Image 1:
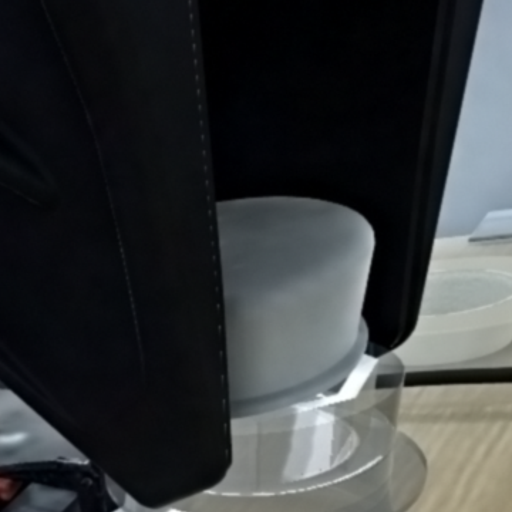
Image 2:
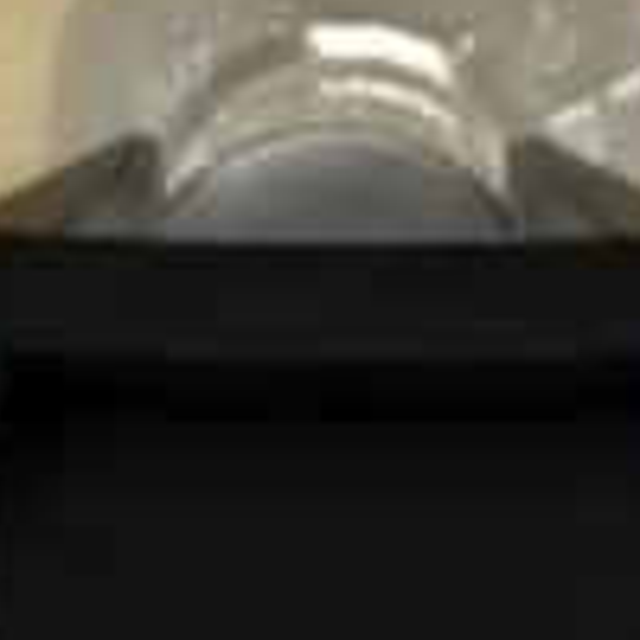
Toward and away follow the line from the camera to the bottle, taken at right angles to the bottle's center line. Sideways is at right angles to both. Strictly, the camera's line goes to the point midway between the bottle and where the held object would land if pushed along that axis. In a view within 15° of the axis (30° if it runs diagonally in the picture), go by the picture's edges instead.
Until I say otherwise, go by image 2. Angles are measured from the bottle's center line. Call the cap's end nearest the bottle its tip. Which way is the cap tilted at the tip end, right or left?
Left
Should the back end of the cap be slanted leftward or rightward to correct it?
It should be slanted leftward.
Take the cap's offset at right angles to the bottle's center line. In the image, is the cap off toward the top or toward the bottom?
Bottom
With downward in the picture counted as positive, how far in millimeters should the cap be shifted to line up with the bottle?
-5.2 mm
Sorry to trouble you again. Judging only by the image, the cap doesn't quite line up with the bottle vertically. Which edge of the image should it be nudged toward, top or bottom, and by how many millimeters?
Top, 5.2 mm
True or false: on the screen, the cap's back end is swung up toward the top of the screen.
True
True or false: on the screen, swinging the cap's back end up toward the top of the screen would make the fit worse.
True
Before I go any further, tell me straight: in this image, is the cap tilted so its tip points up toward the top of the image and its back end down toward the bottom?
No
